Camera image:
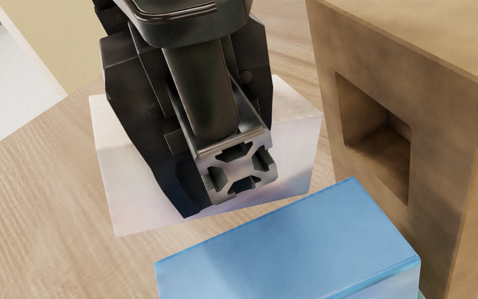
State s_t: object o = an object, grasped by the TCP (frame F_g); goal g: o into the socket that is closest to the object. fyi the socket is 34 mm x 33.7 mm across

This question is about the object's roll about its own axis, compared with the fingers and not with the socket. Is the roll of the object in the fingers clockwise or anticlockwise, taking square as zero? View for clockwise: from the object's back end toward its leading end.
Anticlockwise

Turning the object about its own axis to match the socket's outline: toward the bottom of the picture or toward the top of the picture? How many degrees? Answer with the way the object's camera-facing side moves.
Down, 2°

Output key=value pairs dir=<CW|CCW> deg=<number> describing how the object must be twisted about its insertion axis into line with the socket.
dir=CW deg=2

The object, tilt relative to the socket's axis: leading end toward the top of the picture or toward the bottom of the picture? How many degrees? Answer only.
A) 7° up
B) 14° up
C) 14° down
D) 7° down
C

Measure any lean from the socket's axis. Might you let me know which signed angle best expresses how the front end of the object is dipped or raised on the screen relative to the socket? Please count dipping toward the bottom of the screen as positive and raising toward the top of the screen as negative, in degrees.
+14°

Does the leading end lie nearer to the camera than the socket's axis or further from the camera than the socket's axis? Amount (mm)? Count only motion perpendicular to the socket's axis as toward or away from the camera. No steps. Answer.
Further, 8.0 mm

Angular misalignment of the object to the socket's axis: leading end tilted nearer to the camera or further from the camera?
Further

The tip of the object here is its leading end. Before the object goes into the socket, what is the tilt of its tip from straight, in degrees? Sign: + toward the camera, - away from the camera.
-16°

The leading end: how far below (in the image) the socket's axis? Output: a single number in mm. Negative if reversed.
-13.0

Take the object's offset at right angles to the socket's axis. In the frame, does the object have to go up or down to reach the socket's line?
It has to go down in the frame.

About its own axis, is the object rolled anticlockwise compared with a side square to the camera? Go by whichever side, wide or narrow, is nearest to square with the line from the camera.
No
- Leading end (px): [292, 132]
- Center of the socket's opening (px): [370, 138]
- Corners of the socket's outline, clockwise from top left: [334, 70], [411, 126], [407, 207], [344, 145]
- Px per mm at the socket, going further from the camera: 1.4
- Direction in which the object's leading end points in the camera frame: [0.93, -0.18, 0.33]
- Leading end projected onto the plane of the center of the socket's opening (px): [342, 106]
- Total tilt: 21°
